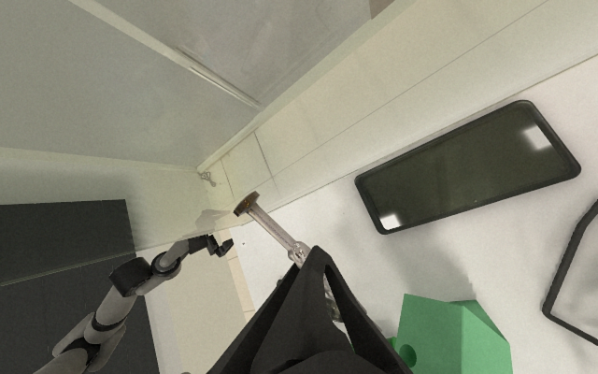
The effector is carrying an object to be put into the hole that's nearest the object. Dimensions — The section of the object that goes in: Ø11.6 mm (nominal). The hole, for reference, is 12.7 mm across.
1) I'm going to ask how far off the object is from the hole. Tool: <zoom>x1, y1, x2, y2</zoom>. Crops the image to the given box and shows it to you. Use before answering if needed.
<zoom>370, 274, 470, 374</zoom>
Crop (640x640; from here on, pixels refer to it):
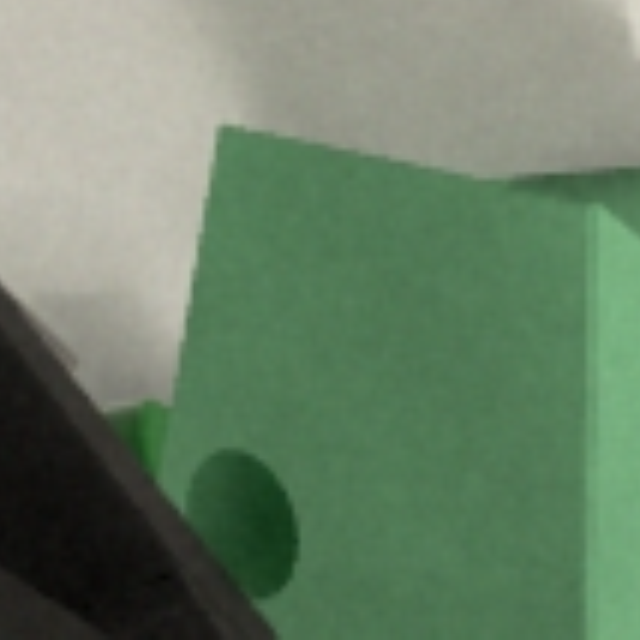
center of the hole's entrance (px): (240, 522)
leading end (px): (69, 362)
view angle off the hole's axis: 36°
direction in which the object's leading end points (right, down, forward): [0.71, 0.70, 0.08]
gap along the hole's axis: 29.0 mm
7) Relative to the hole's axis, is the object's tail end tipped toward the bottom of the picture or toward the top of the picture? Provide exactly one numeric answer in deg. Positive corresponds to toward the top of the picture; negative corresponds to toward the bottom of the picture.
+7
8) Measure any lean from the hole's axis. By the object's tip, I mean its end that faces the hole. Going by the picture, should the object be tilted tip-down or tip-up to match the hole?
tip-up
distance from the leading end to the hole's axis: 3.2 mm
